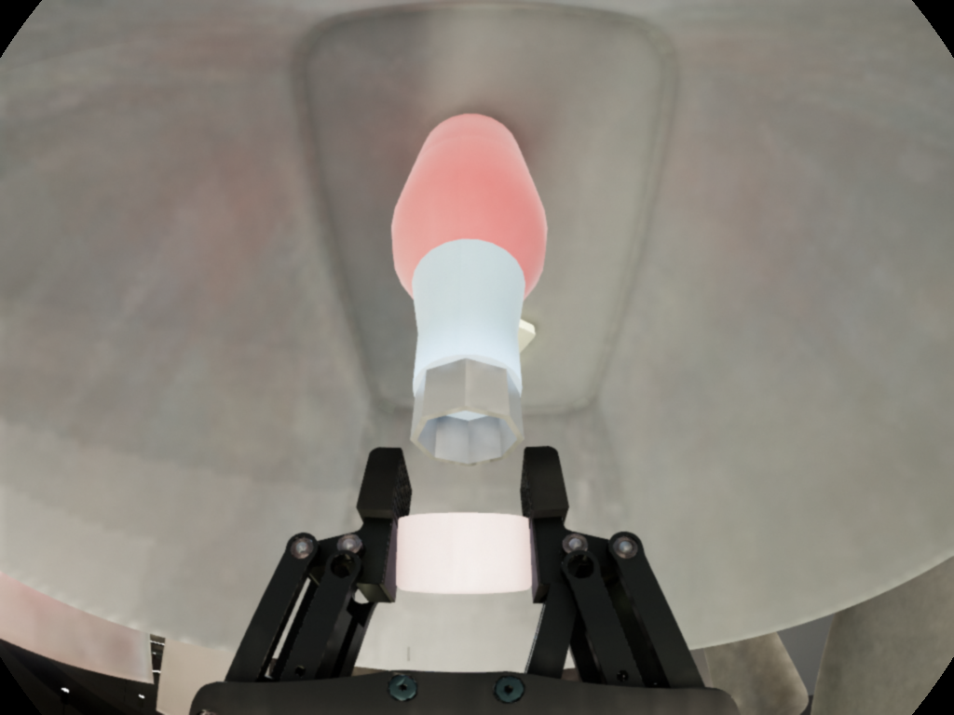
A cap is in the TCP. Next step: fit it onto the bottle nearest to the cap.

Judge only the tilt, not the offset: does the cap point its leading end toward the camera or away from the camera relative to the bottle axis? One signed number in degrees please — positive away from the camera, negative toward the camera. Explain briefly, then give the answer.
If it were straight, the cap would be seen about 70° from end-on
It's seen about 82° from end-on
Its back end leans 82 - 70 = 12° away from the camera, so its leading end points toward the camera
Final answer: -12
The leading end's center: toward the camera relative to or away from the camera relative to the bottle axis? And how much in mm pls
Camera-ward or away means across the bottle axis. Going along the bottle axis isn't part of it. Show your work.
Leading end at (463, 522), bottle at (467, 439)
Gap along the axis ≈ 13.9 mm
Pushed straight on, it lands at (464, 470)
Its miss has a component of 30.3 px away from the camera
Scale that way ≈ 2.1 px/mm
Offset = 30.3 / 2.1 = 14.4 mm
Final answer: Away, 14.4 mm
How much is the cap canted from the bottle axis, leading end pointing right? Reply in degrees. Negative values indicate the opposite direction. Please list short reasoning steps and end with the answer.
Leading end at (463, 522)
10 mm back along its center line: (464, 565)
If it were straight, that would be at (463, 564)
The difference has a component of 0.4 px right
At about 4.54 px/mm, that's 0.4 / 4.54 = 0.1 mm
Its back end leans asin(0.1 / 10) = 1° that way, so its leading end points left
Final answer: -1
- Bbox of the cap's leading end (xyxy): [397, 512, 529, 529]
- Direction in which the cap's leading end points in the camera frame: [-0.01, -0.85, 0.53]
